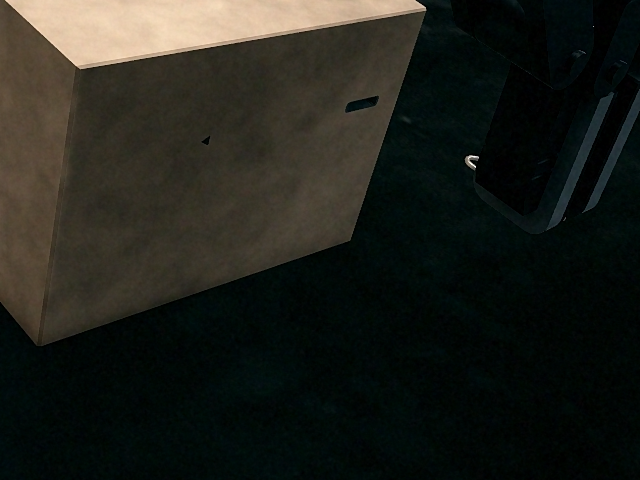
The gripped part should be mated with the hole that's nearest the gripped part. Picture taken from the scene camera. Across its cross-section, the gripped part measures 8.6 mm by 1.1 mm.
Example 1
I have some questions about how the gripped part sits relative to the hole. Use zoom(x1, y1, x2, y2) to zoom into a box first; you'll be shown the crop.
zoom(290, 0, 520, 230)
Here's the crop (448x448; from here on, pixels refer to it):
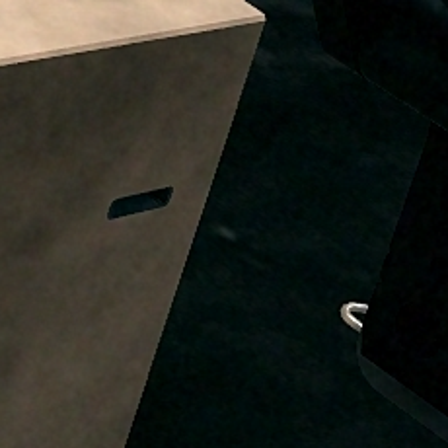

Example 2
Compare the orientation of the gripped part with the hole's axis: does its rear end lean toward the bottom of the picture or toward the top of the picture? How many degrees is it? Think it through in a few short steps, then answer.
Leading end at (348,305)
10 mm back along its center line: (408,346)
If it were straight, that would be at (406,349)
The difference has a component of 3.2 px toward the top of the picture
At about 8.35 px/mm, that's 3.2 / 8.35 = 0.4 mm
Its rear end leans asin(0.4 / 10) = 2° that way, so its leading end points toward the bottom of the picture
Answer: 2° up

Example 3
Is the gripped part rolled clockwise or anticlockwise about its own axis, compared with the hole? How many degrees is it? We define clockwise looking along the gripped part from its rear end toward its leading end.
9° clockwise

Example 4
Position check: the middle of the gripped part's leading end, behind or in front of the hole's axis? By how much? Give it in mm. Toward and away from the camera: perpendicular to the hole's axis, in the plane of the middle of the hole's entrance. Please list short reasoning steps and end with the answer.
Leading end at (348,305), hole at (140,202)
Gap along the axis ≈ 32.1 mm
Pushed straight in, it lands at (174,173)
Its miss has a component of 9.2 px away from the viewer
Scale that way ≈ 4.21 px/mm
Offset = 9.2 / 4.21 = 2.2 mm
Answer: 2.2 mm behind
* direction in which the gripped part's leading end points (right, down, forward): [-0.65, -0.54, 0.53]
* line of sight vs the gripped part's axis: 61°
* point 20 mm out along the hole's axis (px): (245,284)
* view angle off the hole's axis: 57°
